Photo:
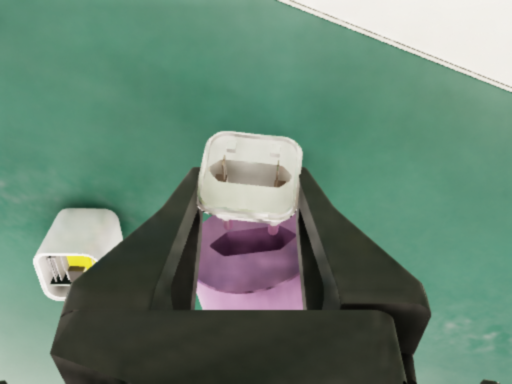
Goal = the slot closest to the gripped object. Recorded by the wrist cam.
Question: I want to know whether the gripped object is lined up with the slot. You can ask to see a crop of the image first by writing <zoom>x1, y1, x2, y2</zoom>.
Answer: <zoom>150, 120, 330, 300</zoom>
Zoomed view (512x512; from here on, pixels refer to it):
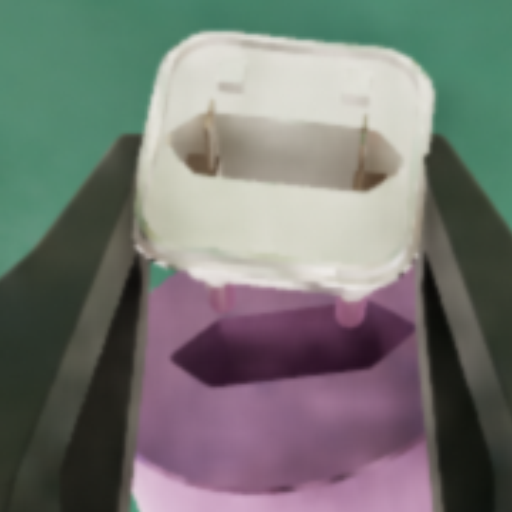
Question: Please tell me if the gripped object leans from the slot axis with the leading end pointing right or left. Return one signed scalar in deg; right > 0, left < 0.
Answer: -6
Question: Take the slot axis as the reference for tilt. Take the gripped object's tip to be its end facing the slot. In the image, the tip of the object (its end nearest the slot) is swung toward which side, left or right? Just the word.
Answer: left
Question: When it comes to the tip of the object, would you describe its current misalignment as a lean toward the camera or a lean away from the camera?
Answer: Away
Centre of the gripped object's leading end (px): (286, 313)
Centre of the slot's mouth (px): (291, 342)
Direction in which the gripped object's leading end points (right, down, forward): [0.00, 0.53, 0.85]
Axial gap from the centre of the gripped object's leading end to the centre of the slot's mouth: 4.8 mm
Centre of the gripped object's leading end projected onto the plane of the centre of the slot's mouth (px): (292, 339)
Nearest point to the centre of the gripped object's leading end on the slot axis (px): (285, 317)
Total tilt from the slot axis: 25°
